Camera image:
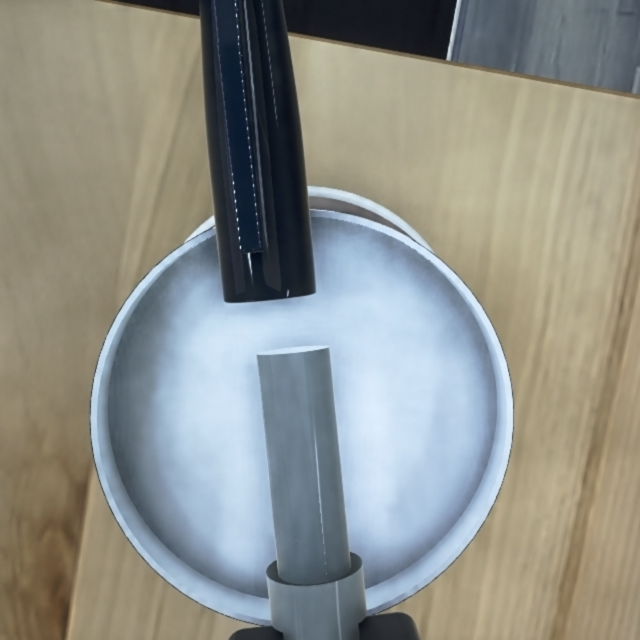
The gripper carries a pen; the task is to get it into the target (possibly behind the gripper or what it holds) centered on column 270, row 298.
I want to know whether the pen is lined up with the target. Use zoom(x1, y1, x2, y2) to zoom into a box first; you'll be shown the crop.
zoom(110, 240, 470, 600)
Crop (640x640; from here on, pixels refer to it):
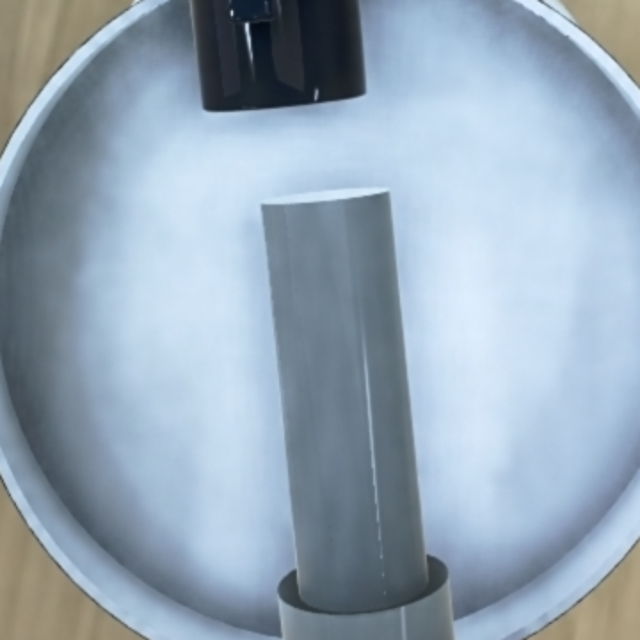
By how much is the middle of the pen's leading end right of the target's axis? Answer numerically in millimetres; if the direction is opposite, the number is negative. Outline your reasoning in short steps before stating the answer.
Leading end at [325, 195], target at [285, 103]
Gap along the axis ≈ 6.1 mm
Pushed straight in, it lands at [316, 106]
Its miss has a component of 30.3 px right
Scale that way ≈ 14.06 px/mm
Offset = 30.3 / 14.06 = 2.2 mm
=> 2.2
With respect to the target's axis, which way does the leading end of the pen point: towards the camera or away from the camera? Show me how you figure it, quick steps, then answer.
Leading end at [325, 195]
20 mm back along its center line: [353, 484]
If it were straight, that would be at [353, 481]
The difference has a component of 3.6 px towards the camera
At about 4.79 px/mm, that's 3.6 / 4.79 = 0.8 mm
Its back end leans asin(0.8 / 20) = 2° that way, so its leading end points away from the camera
=> Away
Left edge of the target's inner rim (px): [215, 110]
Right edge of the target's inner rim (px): [354, 97]
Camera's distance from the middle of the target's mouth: 9.8 cm
